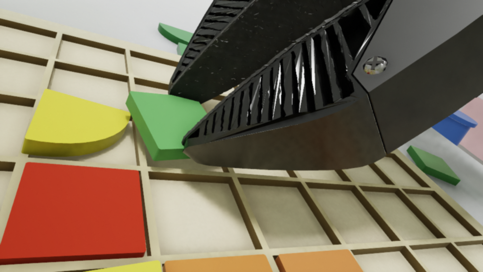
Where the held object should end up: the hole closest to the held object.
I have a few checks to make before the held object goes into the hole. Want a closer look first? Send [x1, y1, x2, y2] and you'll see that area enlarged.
[80, 50, 280, 250]
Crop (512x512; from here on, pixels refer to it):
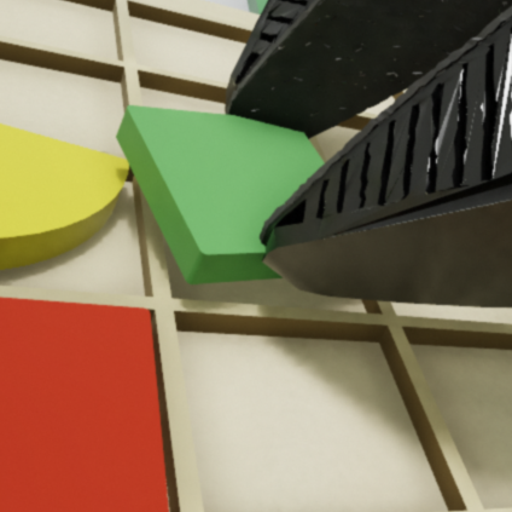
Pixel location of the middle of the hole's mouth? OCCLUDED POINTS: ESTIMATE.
(263, 238)
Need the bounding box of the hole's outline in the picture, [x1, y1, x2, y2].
[151, 166, 383, 315]
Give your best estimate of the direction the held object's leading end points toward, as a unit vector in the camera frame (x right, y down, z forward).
[-0.48, 0.72, 0.50]
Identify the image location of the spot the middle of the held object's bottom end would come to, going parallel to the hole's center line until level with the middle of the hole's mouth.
(233, 233)
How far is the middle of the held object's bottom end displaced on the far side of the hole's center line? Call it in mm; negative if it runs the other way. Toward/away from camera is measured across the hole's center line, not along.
-1.3
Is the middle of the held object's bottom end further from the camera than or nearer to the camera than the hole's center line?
Nearer
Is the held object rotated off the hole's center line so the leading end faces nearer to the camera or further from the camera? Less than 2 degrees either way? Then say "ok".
Further
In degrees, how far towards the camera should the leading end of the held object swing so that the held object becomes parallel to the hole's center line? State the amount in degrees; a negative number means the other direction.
3
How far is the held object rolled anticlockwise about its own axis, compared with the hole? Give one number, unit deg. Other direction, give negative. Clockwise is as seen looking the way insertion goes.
17
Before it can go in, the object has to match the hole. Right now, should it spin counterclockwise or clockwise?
clockwise
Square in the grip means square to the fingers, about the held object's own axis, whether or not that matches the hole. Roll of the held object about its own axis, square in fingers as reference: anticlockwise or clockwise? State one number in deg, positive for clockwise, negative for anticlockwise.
-15
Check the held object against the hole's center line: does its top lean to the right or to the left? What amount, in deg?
Right, 7 degrees
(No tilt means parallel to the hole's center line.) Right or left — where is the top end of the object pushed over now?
It is pushed over to the right.
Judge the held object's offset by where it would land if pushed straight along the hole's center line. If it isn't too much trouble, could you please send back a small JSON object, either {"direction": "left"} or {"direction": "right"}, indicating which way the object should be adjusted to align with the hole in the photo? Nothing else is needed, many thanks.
{"direction": "right"}
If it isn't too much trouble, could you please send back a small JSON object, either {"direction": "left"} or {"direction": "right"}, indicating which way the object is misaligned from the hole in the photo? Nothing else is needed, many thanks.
{"direction": "left"}
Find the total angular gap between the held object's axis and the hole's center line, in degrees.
8 degrees
